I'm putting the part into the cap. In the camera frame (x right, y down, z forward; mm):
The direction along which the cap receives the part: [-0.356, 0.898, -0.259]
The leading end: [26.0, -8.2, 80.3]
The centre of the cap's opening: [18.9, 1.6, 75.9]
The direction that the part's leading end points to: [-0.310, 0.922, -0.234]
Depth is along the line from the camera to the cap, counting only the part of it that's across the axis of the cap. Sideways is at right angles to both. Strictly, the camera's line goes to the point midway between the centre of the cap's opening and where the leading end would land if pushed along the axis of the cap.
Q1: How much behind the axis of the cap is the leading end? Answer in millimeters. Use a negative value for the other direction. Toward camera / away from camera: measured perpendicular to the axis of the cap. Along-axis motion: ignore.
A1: 1.9
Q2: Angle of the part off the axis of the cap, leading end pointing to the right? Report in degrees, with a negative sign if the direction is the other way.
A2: 2
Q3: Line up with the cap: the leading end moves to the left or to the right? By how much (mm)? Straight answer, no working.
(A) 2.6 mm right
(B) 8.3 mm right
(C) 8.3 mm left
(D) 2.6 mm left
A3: D
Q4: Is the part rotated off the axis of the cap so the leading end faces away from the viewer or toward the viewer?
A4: away
